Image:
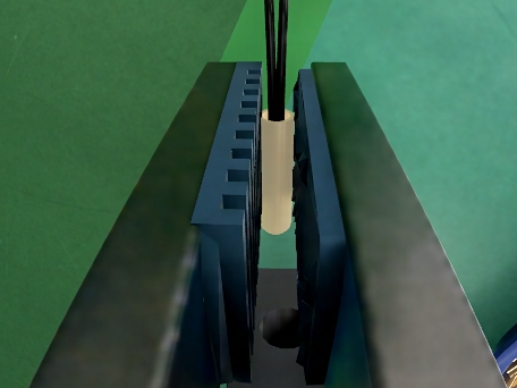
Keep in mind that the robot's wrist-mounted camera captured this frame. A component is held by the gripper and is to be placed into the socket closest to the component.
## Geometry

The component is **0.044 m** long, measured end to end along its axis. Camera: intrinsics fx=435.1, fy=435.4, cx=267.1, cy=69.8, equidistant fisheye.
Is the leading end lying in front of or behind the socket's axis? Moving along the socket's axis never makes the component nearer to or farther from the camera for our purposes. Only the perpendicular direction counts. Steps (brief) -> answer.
Leading end at (275, 228), socket at (286, 327)
Gap along the axis ≈ 25.8 mm
Pushed straight in, it lands at (274, 316)
Its miss has a component of 10.6 px away from the viewer
Scale that way ≈ 3.42 px/mm
Offset = 10.6 / 3.42 = 3.1 mm
Answer: Behind
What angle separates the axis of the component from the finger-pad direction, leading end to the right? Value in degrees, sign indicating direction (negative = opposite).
0
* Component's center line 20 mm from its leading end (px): (276, 132)
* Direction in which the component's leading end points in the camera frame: [0.00, 0.95, 0.31]
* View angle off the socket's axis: 38 deg
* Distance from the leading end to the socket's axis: 4.2 mm
